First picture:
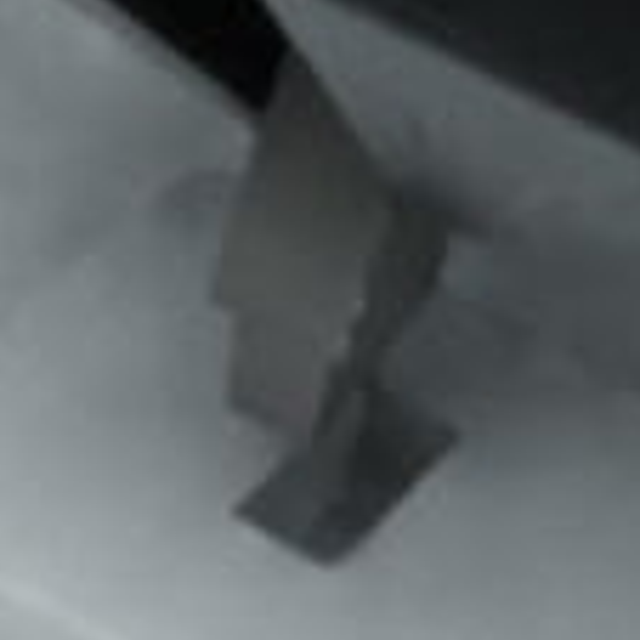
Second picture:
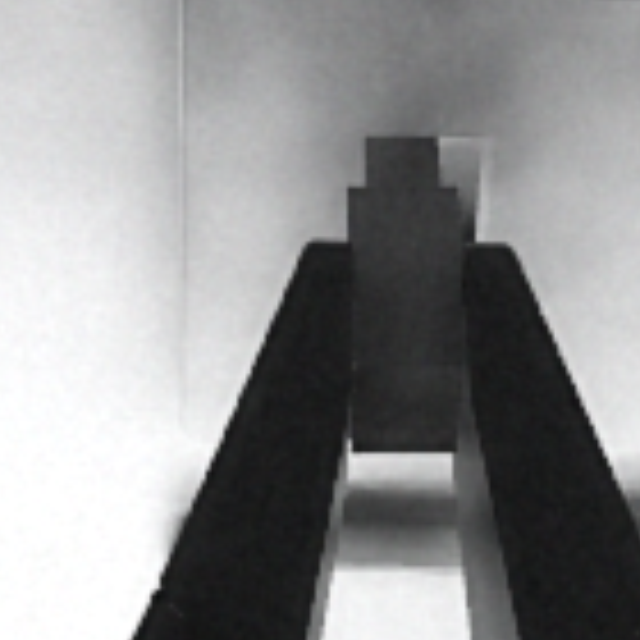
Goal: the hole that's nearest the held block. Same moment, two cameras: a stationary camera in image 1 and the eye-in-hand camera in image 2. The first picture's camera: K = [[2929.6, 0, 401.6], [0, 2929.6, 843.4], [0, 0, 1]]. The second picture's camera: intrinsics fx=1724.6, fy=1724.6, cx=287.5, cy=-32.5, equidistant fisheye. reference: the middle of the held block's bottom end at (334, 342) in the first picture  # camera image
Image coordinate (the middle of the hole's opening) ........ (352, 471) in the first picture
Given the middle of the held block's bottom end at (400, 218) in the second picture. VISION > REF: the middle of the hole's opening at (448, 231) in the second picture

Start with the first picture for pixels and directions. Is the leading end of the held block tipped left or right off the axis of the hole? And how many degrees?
right, 4°

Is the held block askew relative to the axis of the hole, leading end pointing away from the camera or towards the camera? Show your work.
If it were straight, the held block would be seen about 57° from end-on
It's seen about 46° from end-on
Its back end leans 57 - 46 = 11° towards the camera, so its leading end points away from the camera
=> away

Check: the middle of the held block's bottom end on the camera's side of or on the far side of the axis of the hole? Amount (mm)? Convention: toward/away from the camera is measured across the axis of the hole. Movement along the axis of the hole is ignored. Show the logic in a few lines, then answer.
The first picture: leading end at (334, 342), hole at (352, 471)
The second picture: leading end at (400, 218), hole at (448, 231)
Let g be the gap along the axis, d the offset away from the first picture's camera, and s the offset to the right in the first picture
s ≈ -3.5 mm
In the first picture it looks 7.6 mm out along the axis: 0.81 g + 0.58 d + 0.01 s = 7.6
In the second picture it looks -1.8 mm out along the axis: 0.44 g - 0.89 d - 0.13 s = -1.8
Solving: g = 5.6 mm, d = 5.3 mm
=> far side, 5.3 mm
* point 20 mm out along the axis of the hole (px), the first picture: (432, 213)
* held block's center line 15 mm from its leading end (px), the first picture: (367, 167)
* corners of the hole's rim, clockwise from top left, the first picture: (230, 512), (371, 381), (467, 432), (332, 568)
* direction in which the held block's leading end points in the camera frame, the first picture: [-0.15, 0.57, 0.80]
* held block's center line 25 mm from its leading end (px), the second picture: (406, 404)
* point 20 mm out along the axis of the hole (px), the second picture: (462, 332)
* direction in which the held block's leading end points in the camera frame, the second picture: [0.03, -0.48, 0.88]
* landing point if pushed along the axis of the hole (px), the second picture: (398, 193)
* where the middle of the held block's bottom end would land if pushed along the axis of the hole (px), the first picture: (314, 410)

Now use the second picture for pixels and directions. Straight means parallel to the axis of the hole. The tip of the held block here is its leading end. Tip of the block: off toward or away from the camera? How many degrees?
Toward, 12°

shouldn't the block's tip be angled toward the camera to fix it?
no
